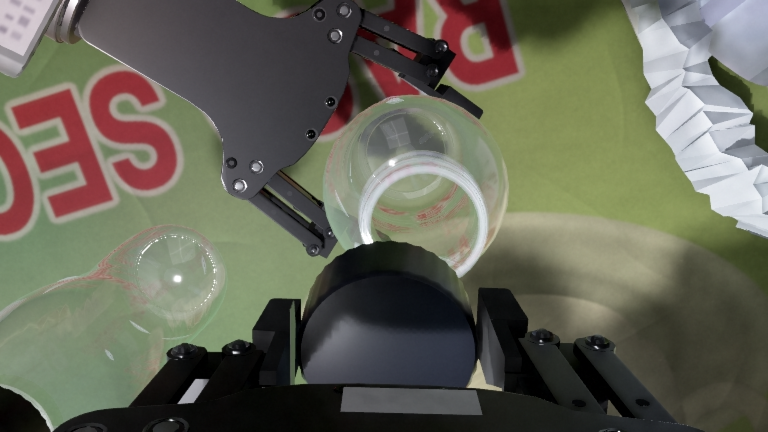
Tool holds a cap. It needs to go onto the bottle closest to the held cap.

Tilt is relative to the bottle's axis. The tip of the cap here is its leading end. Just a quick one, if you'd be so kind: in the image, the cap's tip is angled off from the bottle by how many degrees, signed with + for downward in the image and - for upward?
-8.2°
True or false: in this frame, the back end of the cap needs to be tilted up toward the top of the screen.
True
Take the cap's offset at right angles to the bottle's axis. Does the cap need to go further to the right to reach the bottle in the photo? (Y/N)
Y
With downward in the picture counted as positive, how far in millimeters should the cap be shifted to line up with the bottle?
-19.0 mm
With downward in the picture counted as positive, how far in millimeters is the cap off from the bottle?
+19.0 mm
